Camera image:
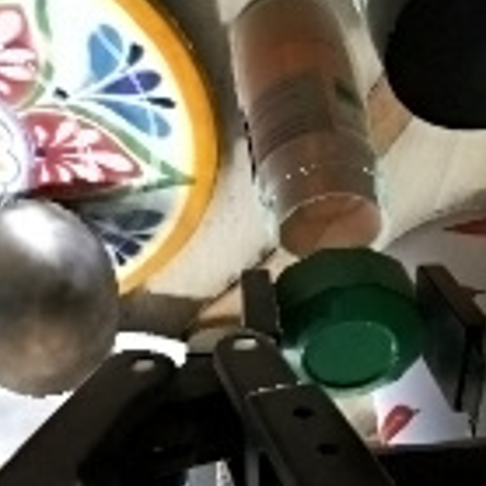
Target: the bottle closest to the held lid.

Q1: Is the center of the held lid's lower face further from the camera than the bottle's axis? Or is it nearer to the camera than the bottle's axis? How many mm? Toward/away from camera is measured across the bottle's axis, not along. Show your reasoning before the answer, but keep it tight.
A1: Leading end at (339, 308), bottle at (331, 232)
Gap along the axis ≈ 26.5 mm
Pushed straight on, it lands at (325, 229)
Its miss has a component of 5.0 px nearer to the camera
Scale that way ≈ 2.16 px/mm
Offset = 5.0 / 2.16 = 2.3 mm
So: 2.3 mm nearer
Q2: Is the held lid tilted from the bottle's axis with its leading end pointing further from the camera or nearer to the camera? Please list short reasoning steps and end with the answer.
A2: If it were straight, the held lid would be seen about 59° from end-on
It's seen about 43° from end-on
Its tail end leans 59 - 43 = 16° nearer to the camera, so its leading end points further from the camera
So: Further
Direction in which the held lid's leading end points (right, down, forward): [-0.02, -0.68, 0.73]
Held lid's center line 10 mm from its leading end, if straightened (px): (345, 342)
